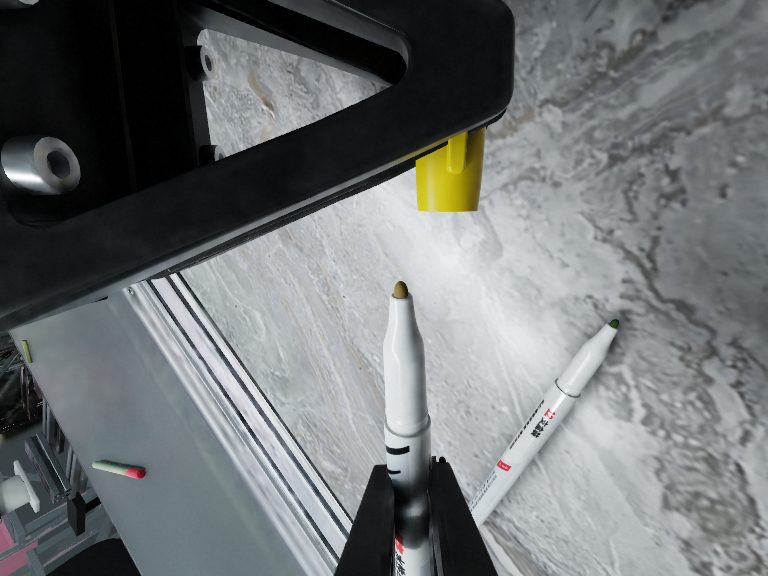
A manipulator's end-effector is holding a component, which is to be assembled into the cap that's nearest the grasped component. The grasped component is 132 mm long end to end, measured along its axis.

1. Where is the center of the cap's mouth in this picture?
[447, 210]

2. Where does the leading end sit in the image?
[400, 281]

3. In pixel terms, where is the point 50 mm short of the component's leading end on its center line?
[409, 477]

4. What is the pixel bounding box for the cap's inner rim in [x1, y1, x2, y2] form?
[421, 209, 474, 211]

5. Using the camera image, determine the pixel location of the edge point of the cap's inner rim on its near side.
[448, 211]

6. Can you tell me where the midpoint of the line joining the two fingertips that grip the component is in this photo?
[411, 483]

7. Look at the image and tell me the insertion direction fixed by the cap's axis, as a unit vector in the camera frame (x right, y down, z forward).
[0.00, -0.97, -0.23]

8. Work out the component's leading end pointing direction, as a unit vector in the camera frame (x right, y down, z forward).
[-0.06, -0.90, -0.43]

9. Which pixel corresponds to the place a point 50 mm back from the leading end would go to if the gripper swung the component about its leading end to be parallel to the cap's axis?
[398, 517]

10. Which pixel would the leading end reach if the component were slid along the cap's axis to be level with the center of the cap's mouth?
[401, 212]

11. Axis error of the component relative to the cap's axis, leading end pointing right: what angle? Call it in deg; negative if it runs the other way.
-2

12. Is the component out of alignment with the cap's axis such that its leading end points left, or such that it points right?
left

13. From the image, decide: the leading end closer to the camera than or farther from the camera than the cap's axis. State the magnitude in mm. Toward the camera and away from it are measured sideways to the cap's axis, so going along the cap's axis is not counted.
Can't tell exactly from this view: somewhere between 14 mm closer and 1 mm closer. I'd look again from closer, or from another side.

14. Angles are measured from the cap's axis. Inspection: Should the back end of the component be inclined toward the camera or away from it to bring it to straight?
The back end should be inclined 12° toward the camera.

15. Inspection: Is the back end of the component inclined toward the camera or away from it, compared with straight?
The back end is inclined 12° away from the camera.

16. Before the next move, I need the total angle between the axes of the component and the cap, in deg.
12 degrees
